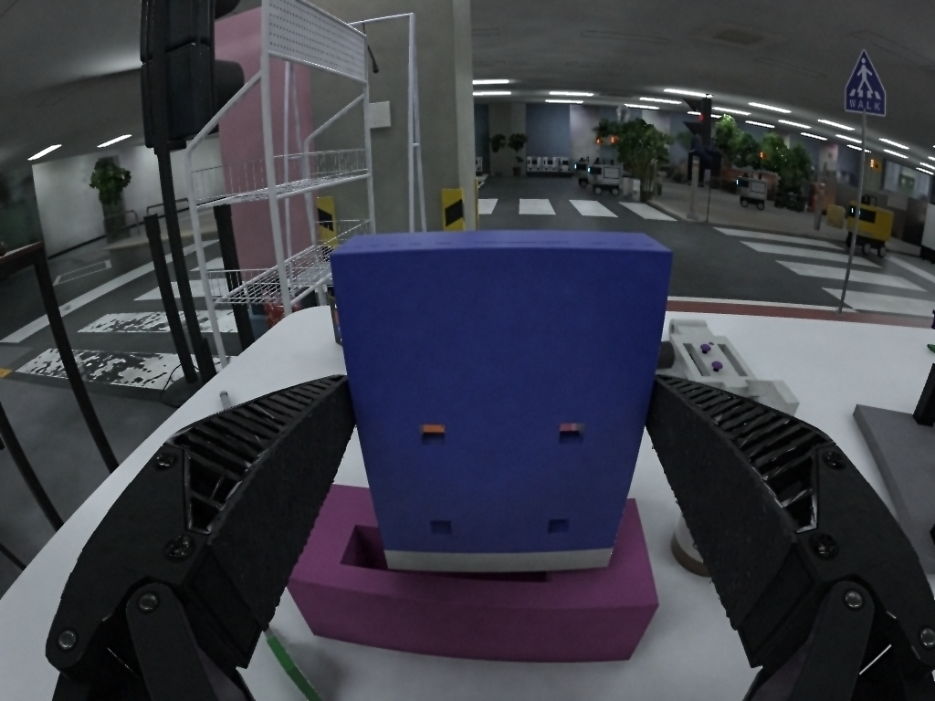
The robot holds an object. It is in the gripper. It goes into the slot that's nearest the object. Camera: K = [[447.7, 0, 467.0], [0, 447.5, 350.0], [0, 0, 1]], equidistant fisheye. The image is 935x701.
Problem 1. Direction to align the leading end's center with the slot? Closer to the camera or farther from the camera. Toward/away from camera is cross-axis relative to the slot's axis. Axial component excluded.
farther
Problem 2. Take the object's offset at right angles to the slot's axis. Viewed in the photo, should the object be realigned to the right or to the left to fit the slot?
Left
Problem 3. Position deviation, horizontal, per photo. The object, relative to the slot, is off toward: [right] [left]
Right
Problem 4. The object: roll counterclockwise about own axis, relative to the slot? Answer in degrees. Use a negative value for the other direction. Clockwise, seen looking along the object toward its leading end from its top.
+4
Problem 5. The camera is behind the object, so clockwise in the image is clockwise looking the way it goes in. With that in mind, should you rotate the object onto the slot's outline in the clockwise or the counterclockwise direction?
Rotate it in the clockwise direction.
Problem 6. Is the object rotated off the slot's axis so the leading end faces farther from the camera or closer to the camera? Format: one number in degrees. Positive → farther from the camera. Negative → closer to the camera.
0
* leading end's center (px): [498, 550]
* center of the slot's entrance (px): [446, 554]
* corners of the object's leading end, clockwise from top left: [396, 527], [597, 525], [607, 567], [388, 569]
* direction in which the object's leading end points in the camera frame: [0.03, 0.90, 0.44]
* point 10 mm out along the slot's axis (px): [444, 537]
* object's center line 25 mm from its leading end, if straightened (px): [499, 502]
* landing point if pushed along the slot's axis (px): [498, 557]
